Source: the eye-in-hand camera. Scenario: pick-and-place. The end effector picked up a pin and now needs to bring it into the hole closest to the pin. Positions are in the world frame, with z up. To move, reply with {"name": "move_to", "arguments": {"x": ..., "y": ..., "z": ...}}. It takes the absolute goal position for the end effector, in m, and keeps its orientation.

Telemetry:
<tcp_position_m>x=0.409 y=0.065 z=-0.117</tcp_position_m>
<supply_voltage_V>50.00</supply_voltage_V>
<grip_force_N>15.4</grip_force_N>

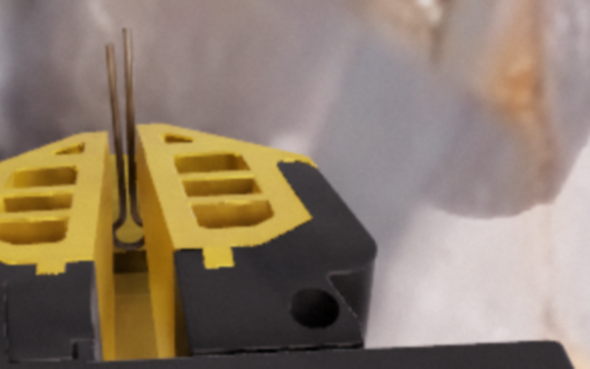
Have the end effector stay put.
{"name": "move_to", "arguments": {"x": 0.409, "y": 0.065, "z": -0.117}}
